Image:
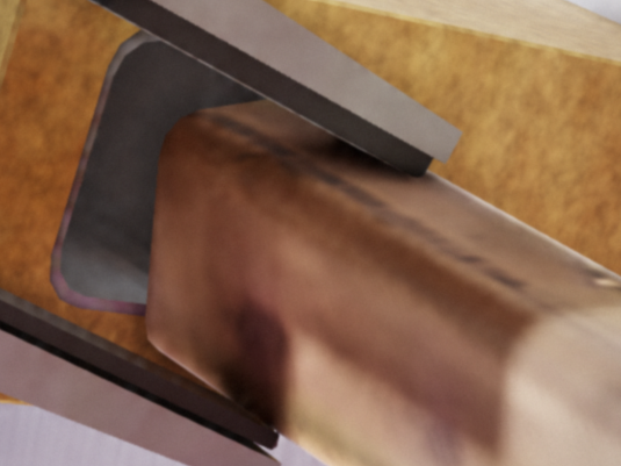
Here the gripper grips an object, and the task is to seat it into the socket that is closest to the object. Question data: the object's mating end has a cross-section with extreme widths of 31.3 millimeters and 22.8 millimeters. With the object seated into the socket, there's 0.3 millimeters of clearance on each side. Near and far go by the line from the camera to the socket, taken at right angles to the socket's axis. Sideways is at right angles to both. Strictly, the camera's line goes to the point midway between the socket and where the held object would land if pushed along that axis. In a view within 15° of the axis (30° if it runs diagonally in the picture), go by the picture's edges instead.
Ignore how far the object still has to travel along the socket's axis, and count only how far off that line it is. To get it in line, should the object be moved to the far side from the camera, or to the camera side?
To the camera side, 9.6 mm.
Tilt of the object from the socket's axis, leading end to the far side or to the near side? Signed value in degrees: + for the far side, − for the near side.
-3
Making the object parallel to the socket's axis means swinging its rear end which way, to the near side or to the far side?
near side
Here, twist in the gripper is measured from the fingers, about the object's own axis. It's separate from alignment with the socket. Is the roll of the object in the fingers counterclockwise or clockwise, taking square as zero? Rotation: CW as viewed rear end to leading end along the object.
counterclockwise
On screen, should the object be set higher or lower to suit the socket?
higher
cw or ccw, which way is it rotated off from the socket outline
ccw
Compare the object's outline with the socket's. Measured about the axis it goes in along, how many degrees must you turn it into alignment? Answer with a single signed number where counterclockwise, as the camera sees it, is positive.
-15 degrees
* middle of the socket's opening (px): [168, 176]
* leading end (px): [222, 220]
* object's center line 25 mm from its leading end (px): [349, 297]
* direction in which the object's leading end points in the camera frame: [-0.58, -0.35, 0.74]
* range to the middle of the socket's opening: 34.3 cm
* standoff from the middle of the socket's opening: 1.2 mm
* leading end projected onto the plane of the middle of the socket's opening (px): [217, 216]
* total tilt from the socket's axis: 3 degrees
